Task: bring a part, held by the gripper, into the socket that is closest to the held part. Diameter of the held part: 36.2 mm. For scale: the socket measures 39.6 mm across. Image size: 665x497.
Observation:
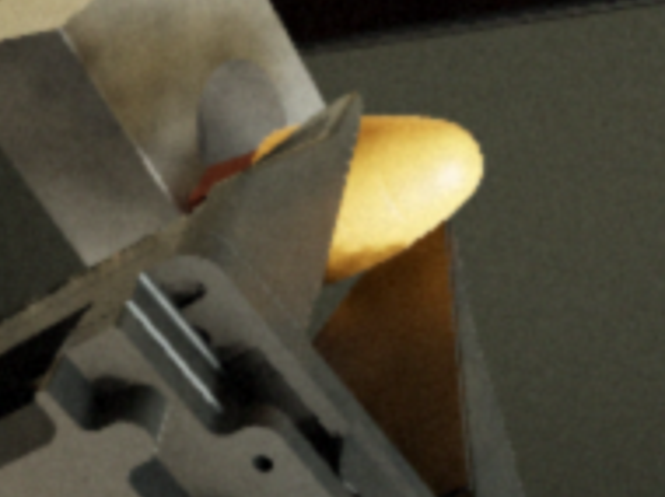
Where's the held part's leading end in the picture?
[232, 226]
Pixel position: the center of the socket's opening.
[245, 129]
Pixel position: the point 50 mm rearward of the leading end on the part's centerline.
[395, 175]
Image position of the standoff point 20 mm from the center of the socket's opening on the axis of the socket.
[303, 124]
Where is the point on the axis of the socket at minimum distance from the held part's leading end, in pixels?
[274, 126]
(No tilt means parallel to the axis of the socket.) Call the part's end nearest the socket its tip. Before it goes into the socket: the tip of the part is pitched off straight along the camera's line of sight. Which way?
Away from the lens
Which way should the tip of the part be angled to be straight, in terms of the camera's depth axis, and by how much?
Toward the camera, 4°
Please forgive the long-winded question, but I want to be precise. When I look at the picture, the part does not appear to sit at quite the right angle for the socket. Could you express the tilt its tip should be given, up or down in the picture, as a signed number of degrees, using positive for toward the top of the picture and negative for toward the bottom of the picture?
+13°
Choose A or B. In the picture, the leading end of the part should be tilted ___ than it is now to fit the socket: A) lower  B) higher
B
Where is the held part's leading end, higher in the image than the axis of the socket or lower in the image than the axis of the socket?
Lower
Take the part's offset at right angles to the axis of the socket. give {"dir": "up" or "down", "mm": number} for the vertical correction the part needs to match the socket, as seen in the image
{"dir": "up", "mm": 25.1}
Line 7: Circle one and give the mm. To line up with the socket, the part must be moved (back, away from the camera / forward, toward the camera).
Back, away from the camera, 18.6 mm
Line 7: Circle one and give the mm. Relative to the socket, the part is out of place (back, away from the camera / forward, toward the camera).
Forward, toward the camera, 18.6 mm
